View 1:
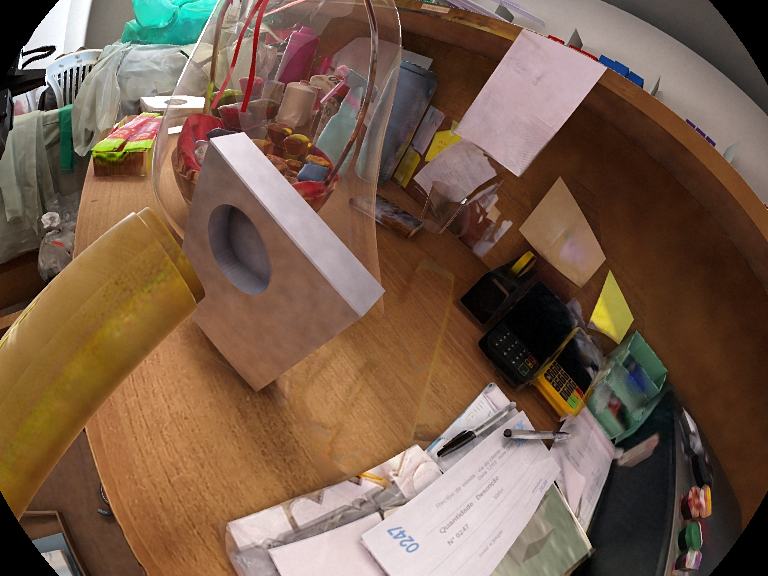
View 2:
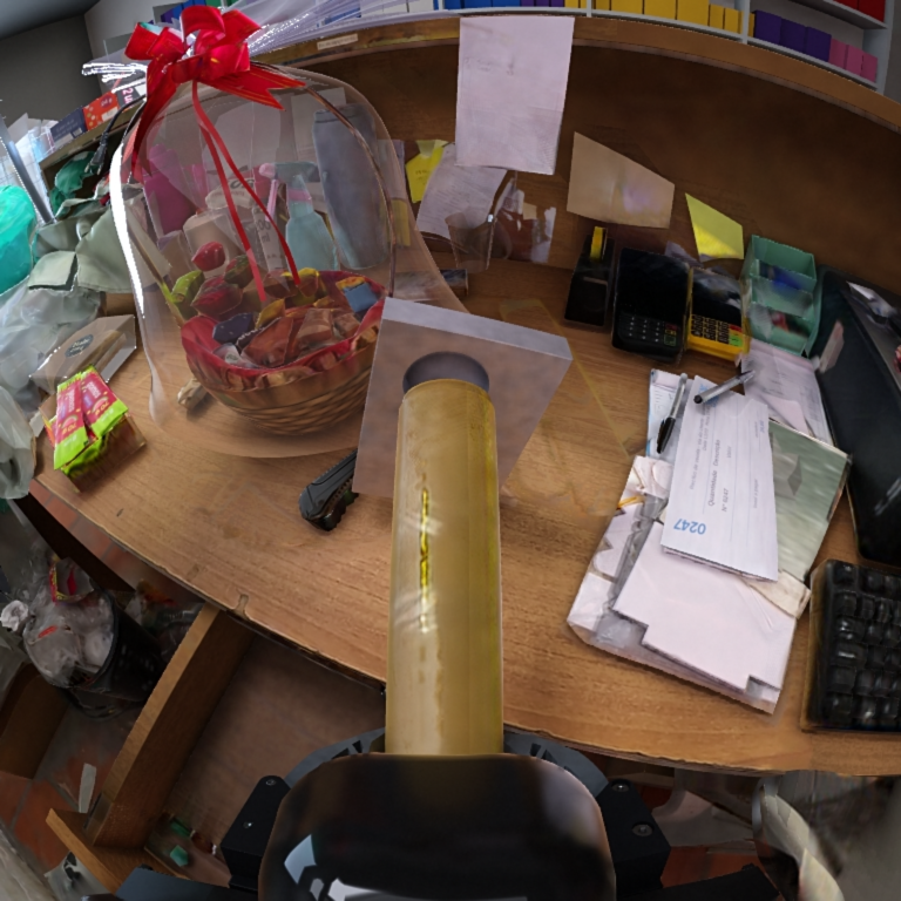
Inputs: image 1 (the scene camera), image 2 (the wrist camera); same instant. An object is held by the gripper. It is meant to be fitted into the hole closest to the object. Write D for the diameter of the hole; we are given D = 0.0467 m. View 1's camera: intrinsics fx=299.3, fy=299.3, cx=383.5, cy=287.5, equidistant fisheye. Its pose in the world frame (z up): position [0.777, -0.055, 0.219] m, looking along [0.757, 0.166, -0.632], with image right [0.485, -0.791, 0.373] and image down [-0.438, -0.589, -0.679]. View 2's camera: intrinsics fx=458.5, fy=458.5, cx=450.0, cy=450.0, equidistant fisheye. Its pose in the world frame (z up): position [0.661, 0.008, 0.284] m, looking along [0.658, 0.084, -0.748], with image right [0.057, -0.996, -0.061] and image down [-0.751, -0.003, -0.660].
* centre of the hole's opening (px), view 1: x=236, y=251
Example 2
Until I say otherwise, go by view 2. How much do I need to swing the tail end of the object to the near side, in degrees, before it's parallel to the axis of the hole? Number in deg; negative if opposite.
15
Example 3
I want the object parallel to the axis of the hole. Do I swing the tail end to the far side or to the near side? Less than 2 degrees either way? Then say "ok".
near side
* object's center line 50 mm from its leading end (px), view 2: x=445, y=509
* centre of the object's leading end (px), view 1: x=173, y=254
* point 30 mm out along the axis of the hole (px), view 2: x=446, y=425
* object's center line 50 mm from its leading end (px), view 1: x=75, y=344
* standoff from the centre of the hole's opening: 35.1 mm
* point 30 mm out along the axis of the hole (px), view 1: x=185, y=281
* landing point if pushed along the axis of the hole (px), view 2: x=446, y=358
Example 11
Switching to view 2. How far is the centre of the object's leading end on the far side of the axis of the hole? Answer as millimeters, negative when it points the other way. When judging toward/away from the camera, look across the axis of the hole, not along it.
-19.0
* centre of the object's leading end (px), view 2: x=447, y=404
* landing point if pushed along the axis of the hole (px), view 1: x=241, y=220
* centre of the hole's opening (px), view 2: x=446, y=386
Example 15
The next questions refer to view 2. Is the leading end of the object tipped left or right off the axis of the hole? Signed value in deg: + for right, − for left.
1
